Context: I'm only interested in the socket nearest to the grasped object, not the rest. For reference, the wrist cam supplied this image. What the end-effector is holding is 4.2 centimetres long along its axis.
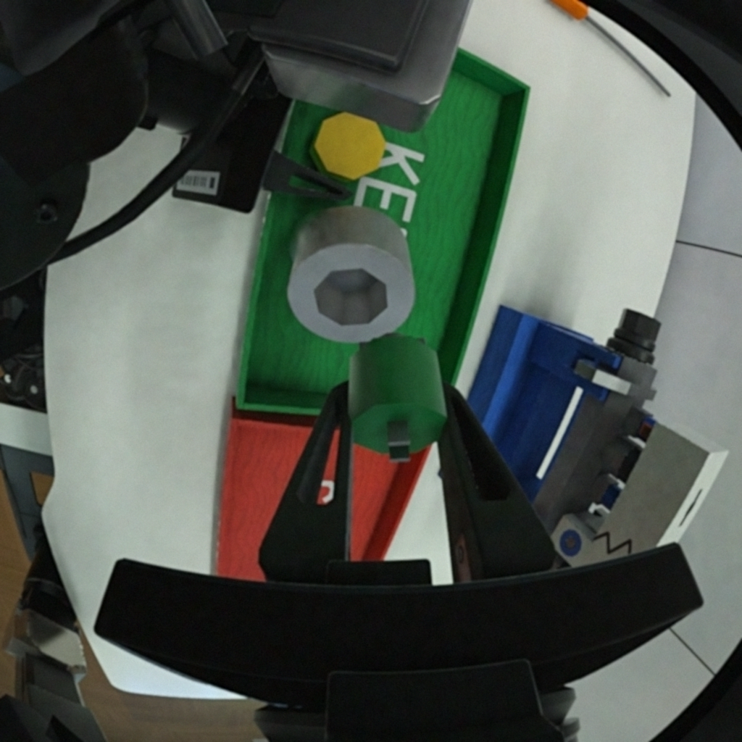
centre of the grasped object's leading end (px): (392, 345)
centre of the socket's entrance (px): (351, 298)
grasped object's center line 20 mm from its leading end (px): (395, 390)
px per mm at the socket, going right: 2.4
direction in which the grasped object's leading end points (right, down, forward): [-0.01, -0.76, 0.65]
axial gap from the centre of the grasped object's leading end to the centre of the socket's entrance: 33.3 mm
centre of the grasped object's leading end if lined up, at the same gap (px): (348, 356)
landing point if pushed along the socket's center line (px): (388, 287)
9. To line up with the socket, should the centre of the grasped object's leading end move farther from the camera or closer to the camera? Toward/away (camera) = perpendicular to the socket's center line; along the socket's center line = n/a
farther
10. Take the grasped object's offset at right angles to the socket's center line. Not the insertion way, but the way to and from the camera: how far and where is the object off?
5.7 mm too close to the camera
